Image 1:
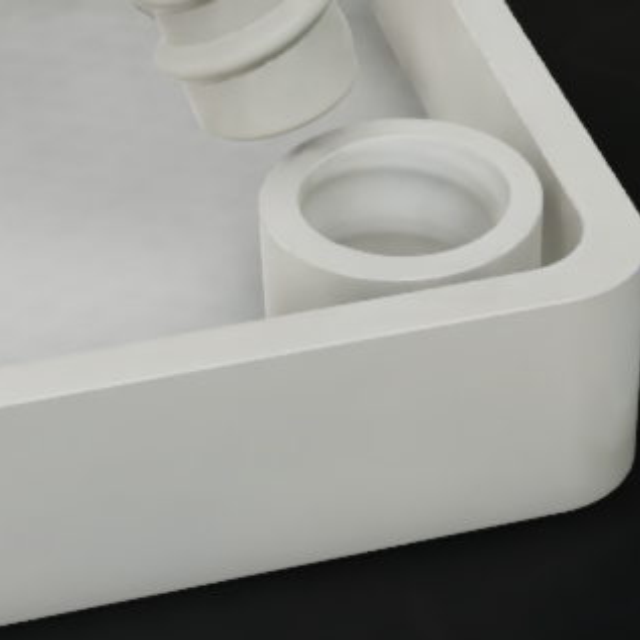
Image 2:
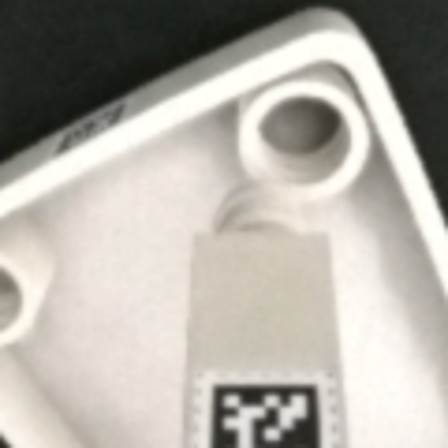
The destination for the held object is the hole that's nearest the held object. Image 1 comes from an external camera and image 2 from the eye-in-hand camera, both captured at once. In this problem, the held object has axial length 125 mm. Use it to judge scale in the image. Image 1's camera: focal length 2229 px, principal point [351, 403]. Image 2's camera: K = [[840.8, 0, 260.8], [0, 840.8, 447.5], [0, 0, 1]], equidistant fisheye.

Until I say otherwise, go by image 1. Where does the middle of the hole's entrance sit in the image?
[404, 194]
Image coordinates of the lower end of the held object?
[280, 98]
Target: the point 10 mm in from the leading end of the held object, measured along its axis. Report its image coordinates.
[252, 25]
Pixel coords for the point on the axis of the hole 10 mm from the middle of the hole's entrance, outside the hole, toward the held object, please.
[402, 120]
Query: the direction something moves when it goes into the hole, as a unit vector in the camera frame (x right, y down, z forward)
[0.03, 0.77, 0.64]
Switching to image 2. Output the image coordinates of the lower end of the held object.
[260, 209]
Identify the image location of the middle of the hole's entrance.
[303, 141]
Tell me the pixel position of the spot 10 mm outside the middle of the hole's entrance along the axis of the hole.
[305, 154]
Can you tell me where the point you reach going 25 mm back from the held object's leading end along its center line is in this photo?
[261, 277]
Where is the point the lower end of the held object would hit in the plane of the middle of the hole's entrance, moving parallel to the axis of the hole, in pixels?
[259, 201]
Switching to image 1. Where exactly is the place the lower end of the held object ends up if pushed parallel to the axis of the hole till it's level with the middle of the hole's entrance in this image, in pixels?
[282, 132]
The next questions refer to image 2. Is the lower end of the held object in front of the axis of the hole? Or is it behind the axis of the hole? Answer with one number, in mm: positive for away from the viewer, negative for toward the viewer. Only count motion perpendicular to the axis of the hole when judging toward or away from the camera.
15.6
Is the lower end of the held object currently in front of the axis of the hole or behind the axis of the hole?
behind
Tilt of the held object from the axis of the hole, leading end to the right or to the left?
right
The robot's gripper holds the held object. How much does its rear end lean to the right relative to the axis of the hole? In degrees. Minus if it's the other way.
-2
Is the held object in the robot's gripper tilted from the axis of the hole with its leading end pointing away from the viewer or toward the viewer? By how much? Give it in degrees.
toward, 16 degrees
